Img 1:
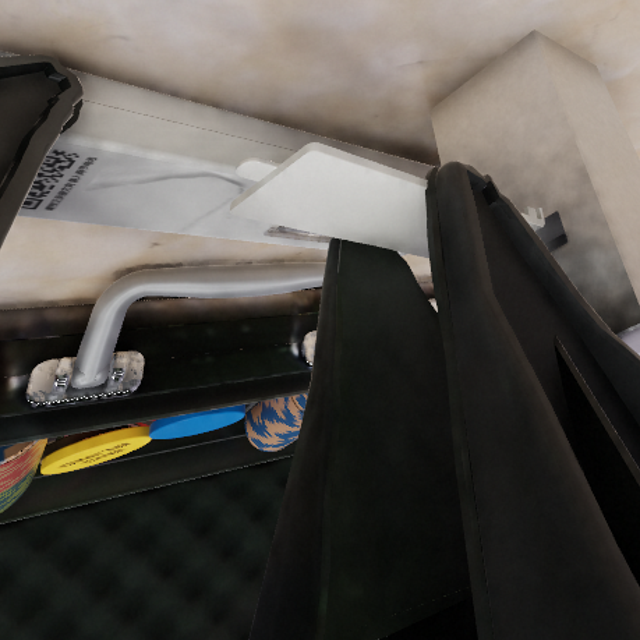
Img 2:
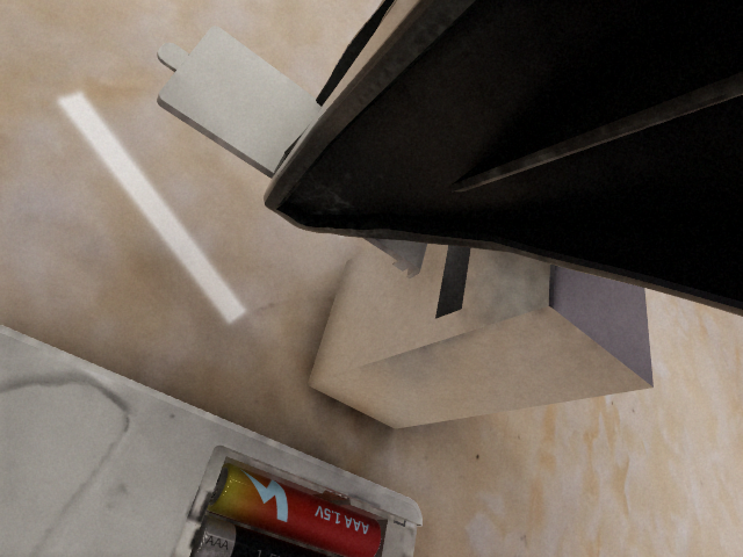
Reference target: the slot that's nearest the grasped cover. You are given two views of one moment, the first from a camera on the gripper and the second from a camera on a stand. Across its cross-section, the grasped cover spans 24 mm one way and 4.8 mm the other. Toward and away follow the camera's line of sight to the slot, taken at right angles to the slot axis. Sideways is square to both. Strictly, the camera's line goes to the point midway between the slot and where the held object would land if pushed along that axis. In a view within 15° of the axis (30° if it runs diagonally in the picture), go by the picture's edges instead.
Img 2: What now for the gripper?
Swing the grasped cover's rear end 2° toward the top of the picture and 5° nearer to the camera, pivoting on its leading end. Shift the grasped cover 2 mm toward the bottom of the picture and 3 mm nearer to the camera. Then guide it straight in.
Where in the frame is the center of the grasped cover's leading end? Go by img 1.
(505, 238)
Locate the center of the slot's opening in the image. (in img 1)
(521, 249)
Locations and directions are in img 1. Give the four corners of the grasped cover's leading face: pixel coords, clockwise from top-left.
(467, 248), (542, 208), (546, 227), (470, 267)
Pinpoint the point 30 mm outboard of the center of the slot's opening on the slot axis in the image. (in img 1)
(433, 238)
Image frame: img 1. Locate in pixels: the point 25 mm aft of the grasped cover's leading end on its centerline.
(428, 216)
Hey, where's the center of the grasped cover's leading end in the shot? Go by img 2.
(427, 234)
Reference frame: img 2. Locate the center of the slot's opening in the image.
(456, 265)
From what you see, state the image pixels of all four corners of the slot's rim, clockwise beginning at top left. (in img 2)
(451, 228), (475, 215), (461, 309), (435, 319)
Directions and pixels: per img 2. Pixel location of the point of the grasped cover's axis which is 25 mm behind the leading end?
(339, 173)
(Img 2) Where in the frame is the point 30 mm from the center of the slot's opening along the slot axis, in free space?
(358, 192)
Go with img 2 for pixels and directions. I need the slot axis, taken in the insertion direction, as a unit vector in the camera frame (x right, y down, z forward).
[0.75, 0.50, 0.43]
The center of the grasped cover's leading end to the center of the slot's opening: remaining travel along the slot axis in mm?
10 mm
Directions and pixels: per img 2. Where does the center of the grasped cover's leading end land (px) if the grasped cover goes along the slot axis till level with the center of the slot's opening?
(456, 255)
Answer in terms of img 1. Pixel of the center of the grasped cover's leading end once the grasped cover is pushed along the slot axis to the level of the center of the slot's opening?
(530, 242)
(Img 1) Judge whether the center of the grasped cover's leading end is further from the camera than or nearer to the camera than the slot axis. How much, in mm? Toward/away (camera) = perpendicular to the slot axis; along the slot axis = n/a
2 mm nearer
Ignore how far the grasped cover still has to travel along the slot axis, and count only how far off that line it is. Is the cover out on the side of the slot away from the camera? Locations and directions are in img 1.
No
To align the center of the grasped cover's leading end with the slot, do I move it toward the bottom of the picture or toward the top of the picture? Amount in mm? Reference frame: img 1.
2 mm down
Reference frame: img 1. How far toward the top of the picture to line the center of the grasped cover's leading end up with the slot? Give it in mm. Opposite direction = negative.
-2
